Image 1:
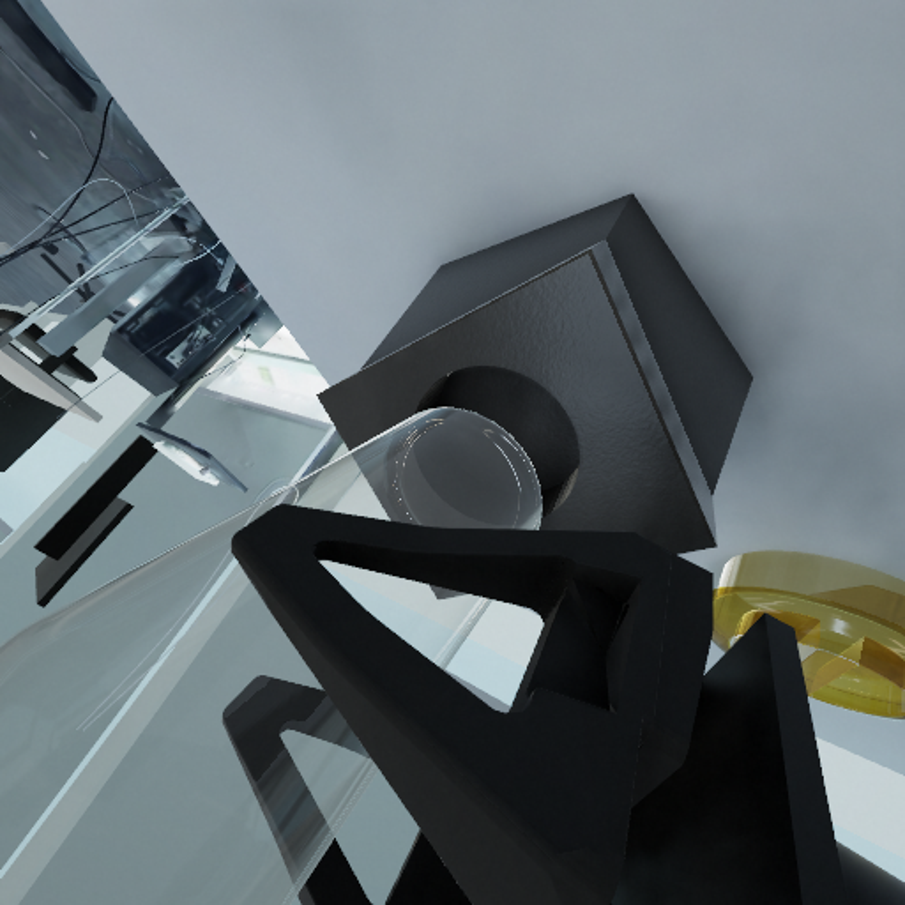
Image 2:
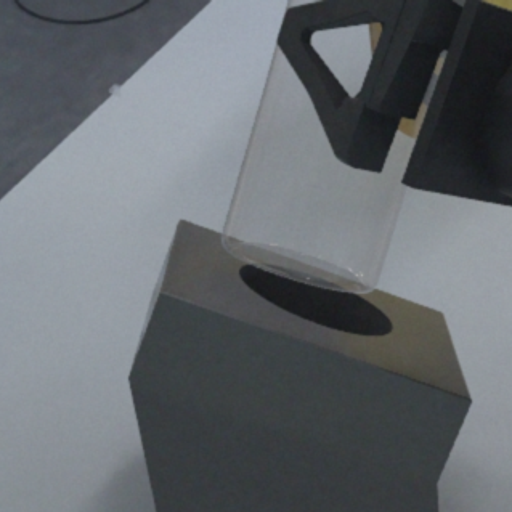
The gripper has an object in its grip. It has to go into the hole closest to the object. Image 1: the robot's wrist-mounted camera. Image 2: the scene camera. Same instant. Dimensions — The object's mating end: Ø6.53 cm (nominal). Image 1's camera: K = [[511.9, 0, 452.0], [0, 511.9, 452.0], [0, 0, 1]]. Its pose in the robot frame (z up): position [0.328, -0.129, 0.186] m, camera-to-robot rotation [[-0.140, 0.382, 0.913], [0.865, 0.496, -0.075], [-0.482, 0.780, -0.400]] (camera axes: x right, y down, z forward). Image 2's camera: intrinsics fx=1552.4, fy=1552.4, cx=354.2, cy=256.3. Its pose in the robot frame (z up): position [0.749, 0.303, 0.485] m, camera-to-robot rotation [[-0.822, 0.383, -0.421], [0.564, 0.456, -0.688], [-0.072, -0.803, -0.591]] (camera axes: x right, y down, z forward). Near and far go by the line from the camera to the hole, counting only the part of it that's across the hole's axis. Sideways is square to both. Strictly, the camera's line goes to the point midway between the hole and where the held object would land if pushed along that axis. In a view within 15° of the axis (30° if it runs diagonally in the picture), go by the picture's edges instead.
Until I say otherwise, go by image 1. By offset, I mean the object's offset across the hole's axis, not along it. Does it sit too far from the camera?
Yes.

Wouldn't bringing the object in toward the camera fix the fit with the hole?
Yes

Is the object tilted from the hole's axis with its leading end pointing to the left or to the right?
Right

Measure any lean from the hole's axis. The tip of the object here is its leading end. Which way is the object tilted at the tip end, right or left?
Right

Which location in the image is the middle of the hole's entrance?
(490, 451)

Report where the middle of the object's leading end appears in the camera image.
(461, 488)

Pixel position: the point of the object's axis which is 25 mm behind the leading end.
(428, 518)

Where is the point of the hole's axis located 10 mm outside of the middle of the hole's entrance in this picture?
(482, 462)

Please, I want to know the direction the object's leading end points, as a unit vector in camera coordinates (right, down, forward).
[0.47, -0.35, 0.81]

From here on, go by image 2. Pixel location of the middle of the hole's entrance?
(316, 298)

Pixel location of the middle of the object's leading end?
(297, 267)

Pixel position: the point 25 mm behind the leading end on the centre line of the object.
(315, 207)

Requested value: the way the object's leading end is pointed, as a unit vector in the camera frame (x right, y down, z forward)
[-0.29, 0.95, 0.15]

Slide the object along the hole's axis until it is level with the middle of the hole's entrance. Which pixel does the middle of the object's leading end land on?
(287, 293)

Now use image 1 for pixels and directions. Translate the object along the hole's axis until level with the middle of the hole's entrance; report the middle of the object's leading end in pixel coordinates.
(471, 474)

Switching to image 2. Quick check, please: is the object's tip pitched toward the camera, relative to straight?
Yes
